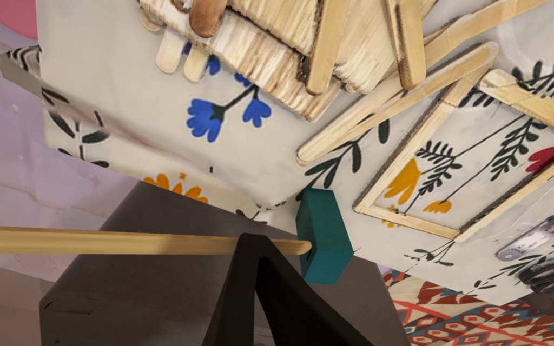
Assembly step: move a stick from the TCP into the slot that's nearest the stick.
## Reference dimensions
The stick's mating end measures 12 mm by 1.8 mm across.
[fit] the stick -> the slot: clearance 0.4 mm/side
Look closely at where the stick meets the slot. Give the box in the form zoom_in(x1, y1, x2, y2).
zoom_in(250, 200, 350, 300)
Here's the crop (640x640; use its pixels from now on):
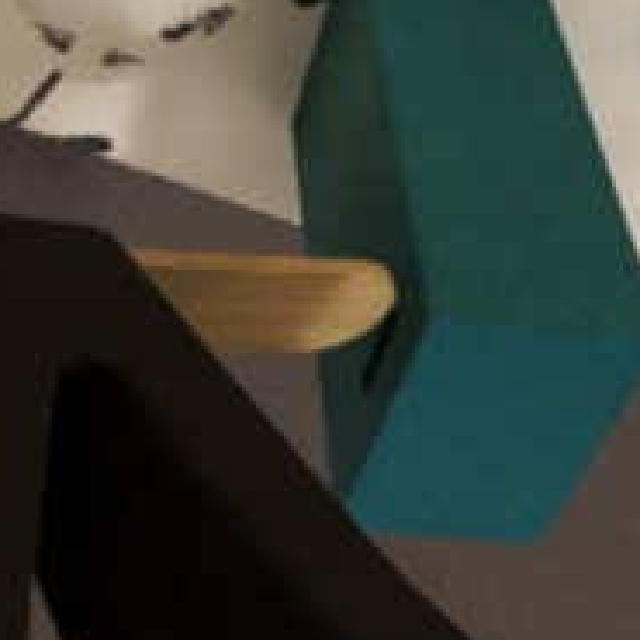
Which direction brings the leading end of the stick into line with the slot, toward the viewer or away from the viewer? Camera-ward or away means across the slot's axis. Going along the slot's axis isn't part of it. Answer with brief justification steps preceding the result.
Leading end at (381, 308), slot at (379, 348)
Gap along the axis ≈ 2.0 mm
Pushed straight in, it lands at (402, 309)
Its miss has a component of 21.4 px toward the viewer
Scale that way ≈ 3.05 px/mm
Offset = 21.4 / 3.05 = 7.0 mm
Answer: away
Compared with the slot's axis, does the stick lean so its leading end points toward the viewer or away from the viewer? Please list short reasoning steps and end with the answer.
If it were straight, the stick would be seen about 74° from end-on
It's seen about 49° from end-on
Its back end leans 74 - 49 = 25° toward the viewer, so its leading end points away from the viewer
Answer: away
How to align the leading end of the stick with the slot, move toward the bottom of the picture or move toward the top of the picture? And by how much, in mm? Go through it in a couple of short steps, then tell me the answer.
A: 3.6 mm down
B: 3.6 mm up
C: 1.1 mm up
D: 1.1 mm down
Leading end at (381, 308), slot at (379, 348)
Gap along the axis ≈ 2.0 mm
Pushed straight in, it lands at (402, 309)
Its miss has a component of 40.6 px toward the top of the picture
Scale that way ≈ 11.13 px/mm
Offset = 40.6 / 11.13 = 3.6 mm
Answer: A
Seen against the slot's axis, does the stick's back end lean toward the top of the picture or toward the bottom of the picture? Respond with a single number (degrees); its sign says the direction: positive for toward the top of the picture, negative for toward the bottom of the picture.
-3
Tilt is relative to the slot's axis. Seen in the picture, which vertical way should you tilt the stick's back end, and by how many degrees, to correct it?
Up, 3°
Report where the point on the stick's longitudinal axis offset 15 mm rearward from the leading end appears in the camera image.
(251, 305)
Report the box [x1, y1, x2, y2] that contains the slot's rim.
[362, 297, 398, 397]
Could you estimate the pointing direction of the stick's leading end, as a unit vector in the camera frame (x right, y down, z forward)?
[0.84, 0.19, 0.51]
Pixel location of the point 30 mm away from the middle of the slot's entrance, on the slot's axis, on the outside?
(72, 323)
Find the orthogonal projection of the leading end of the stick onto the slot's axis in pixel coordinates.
(360, 347)
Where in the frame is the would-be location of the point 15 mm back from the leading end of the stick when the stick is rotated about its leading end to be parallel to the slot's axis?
(223, 294)
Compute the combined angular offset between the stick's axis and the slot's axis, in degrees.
25
